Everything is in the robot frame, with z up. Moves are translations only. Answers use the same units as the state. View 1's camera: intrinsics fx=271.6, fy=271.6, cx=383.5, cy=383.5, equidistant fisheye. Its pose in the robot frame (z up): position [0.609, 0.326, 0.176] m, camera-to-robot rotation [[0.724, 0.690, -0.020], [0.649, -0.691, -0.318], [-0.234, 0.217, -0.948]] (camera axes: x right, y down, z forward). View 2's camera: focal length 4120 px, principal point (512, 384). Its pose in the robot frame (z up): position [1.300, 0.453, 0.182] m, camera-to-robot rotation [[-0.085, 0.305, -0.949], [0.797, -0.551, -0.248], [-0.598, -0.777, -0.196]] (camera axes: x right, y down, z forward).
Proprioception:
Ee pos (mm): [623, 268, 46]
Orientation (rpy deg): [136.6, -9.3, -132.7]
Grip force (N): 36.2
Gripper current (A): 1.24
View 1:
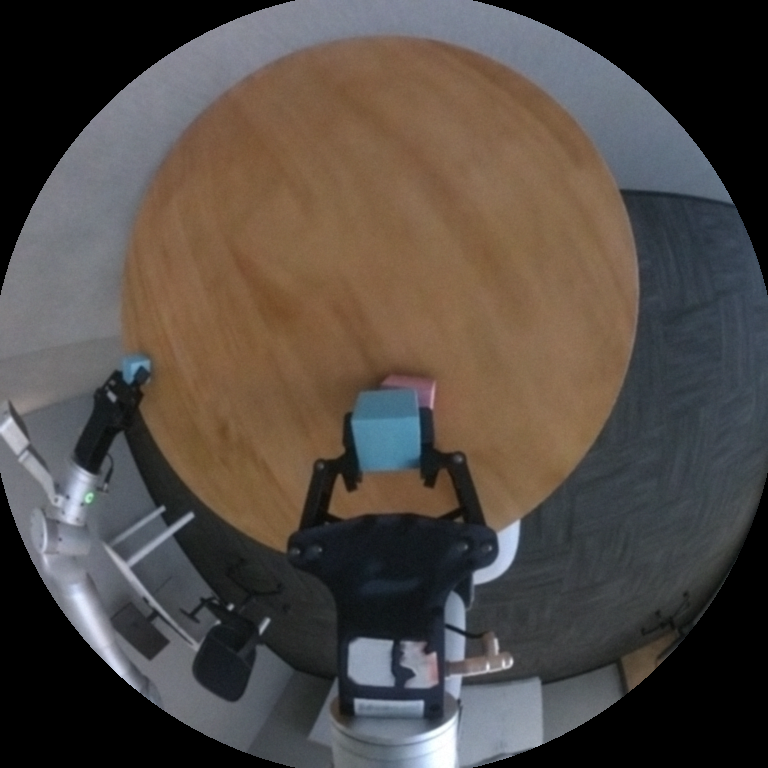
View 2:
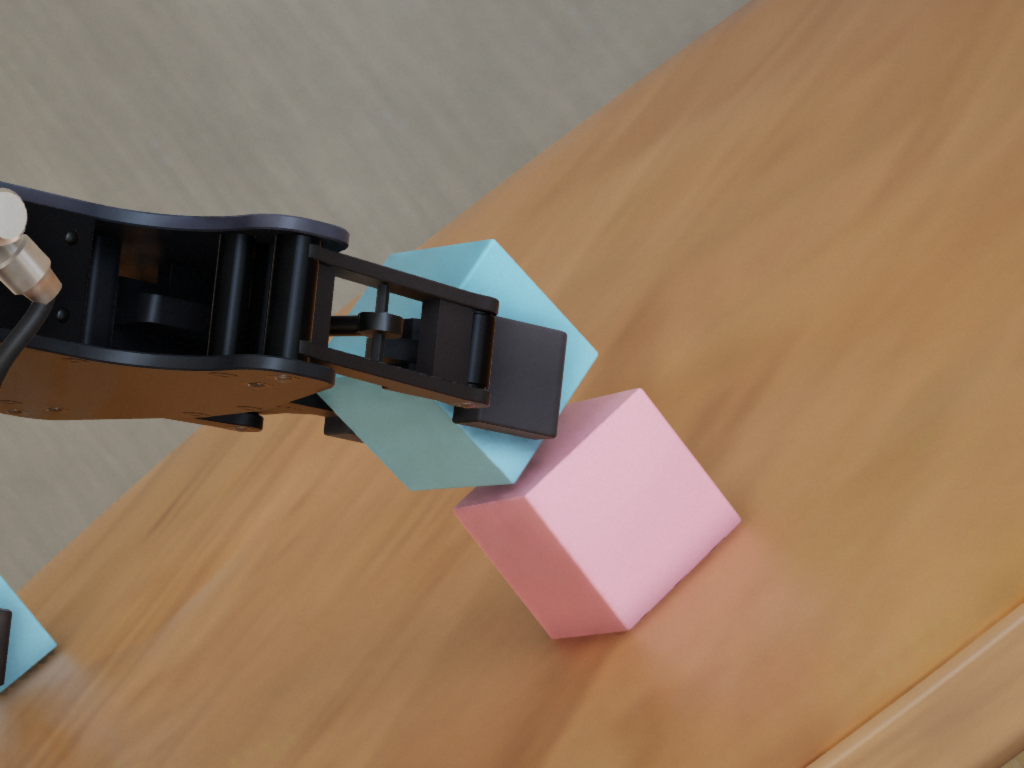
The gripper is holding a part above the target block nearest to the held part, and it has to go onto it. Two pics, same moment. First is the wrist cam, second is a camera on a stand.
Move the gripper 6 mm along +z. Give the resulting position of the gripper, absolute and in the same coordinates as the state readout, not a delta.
[623, 268, 52]

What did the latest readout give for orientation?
[136.6, -9.3, -132.7]

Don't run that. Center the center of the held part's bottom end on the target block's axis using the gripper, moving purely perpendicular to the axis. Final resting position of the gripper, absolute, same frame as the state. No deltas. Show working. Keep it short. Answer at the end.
Now at [623, 268, 46]
Move by [5, 4, 0]
x: 623 + 5 = 628
y: 268 + 4 = 272
z: 46 + 0 = 46
So: [628, 272, 46]
